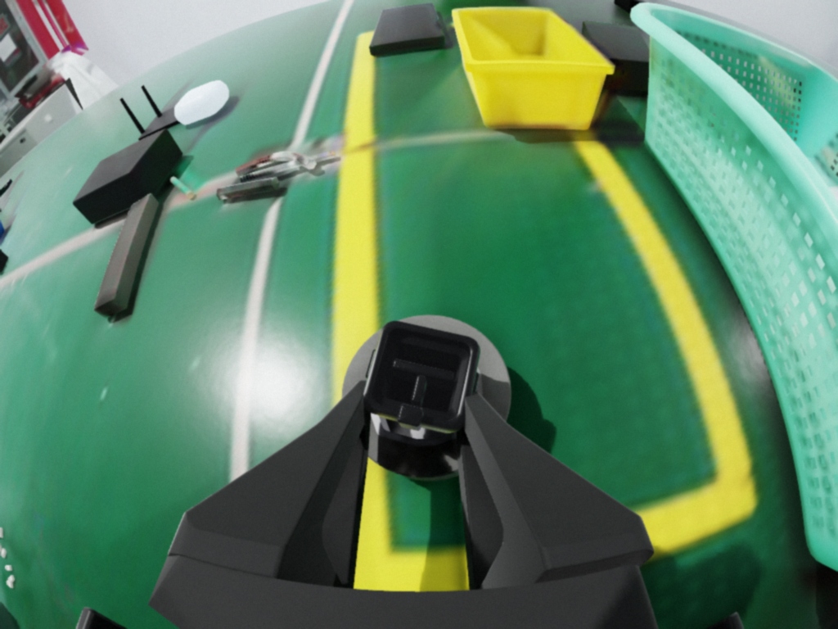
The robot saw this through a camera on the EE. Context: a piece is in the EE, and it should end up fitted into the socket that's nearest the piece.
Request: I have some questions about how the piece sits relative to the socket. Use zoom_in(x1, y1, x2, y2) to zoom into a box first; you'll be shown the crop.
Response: zoom_in(320, 280, 520, 480)
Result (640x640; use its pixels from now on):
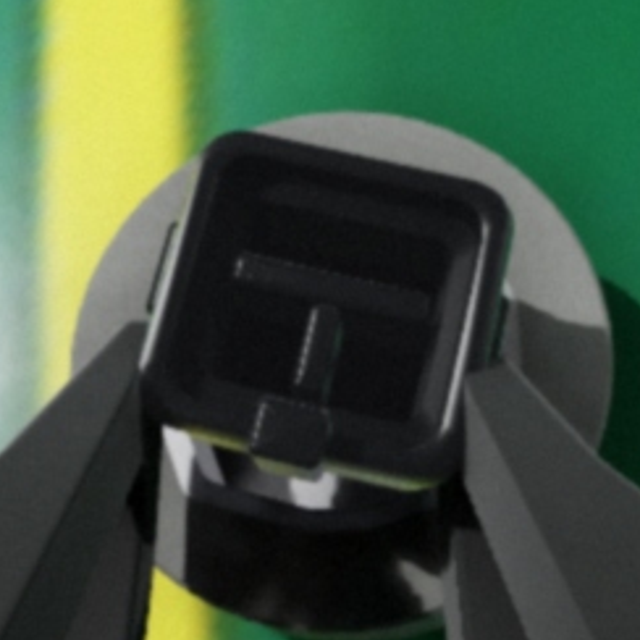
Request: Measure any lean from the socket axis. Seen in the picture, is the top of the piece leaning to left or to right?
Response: right
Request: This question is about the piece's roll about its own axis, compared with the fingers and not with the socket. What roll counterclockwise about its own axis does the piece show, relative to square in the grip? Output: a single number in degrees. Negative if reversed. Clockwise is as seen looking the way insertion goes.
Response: -13
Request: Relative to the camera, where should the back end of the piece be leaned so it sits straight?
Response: Away from the camera
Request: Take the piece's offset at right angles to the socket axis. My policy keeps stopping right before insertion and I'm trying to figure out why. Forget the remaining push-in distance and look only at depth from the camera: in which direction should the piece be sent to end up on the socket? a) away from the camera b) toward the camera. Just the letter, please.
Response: a
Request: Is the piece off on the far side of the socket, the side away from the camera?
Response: No
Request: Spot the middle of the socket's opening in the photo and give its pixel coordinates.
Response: (334, 354)
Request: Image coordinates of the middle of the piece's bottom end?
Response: (330, 351)
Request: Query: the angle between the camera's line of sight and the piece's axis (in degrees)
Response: 12°
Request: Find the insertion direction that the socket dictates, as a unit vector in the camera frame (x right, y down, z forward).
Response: [0.11, 0.47, 0.87]
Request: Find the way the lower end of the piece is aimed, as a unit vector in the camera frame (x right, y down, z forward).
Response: [0.02, 0.39, 0.92]
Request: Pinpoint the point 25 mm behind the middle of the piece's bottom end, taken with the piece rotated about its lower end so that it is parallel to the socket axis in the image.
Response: (300, 270)
